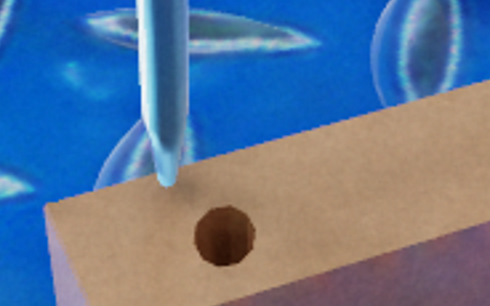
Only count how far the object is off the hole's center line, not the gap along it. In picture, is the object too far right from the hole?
No
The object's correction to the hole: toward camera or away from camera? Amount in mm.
Toward camera, 7.4 mm.
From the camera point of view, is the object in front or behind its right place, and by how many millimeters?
Behind, 7.4 mm
